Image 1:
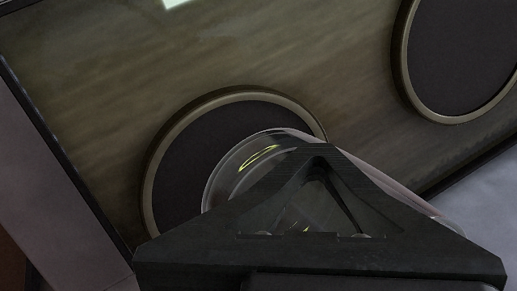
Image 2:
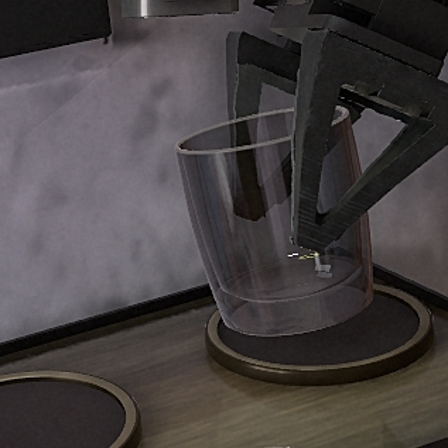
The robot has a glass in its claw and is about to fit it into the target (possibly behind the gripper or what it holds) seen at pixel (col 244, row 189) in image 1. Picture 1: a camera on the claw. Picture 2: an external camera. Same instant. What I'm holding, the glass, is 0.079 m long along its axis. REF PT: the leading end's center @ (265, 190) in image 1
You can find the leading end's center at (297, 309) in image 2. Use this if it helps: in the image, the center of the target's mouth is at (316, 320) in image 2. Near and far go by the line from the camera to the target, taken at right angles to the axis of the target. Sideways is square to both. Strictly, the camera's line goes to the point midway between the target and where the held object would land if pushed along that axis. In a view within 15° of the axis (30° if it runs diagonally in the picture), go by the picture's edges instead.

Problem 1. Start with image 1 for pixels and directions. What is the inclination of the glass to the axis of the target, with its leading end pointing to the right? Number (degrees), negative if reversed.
-1
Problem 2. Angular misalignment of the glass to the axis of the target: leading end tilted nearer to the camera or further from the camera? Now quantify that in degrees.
8° nearer
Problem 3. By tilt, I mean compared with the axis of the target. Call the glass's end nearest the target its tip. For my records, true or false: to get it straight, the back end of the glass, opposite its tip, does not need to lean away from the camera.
True
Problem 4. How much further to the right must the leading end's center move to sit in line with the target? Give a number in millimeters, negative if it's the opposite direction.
-6.4
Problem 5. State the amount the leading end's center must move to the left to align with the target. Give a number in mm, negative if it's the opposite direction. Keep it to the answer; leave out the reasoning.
6.4
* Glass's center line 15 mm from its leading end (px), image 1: (282, 208)
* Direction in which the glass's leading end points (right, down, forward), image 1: [-0.48, -0.42, 0.77]
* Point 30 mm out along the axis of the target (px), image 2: (310, 253)
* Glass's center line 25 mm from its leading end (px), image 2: (286, 253)
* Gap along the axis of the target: 6.3 mm
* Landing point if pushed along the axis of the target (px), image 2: (299, 323)
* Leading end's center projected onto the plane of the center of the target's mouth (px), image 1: (259, 184)
